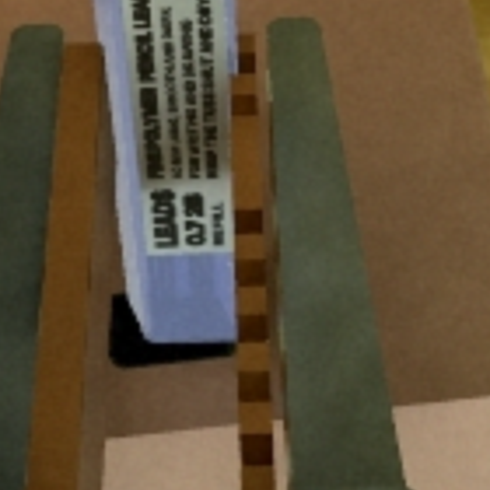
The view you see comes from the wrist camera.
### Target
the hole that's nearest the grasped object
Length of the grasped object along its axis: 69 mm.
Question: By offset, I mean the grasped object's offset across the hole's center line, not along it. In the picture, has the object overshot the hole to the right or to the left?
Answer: It has overshot to the right.

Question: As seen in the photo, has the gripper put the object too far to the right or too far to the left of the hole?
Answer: It has put it too far to the right.

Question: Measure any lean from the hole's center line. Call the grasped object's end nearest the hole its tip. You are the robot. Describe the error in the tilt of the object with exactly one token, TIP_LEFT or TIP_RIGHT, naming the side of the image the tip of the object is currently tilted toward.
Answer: TIP_LEFT

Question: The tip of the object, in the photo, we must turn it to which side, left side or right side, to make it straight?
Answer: right

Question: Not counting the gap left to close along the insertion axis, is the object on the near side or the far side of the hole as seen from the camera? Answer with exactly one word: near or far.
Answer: near

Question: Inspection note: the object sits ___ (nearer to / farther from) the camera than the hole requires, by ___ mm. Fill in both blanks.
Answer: Nearer to, 4 mm

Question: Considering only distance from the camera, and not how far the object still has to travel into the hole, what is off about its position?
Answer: It is too close to the camera

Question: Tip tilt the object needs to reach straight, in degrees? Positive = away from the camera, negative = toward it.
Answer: -8°

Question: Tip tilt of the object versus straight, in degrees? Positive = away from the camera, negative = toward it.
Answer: +8°

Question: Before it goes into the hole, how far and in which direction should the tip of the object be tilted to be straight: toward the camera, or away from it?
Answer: 8° toward the camera
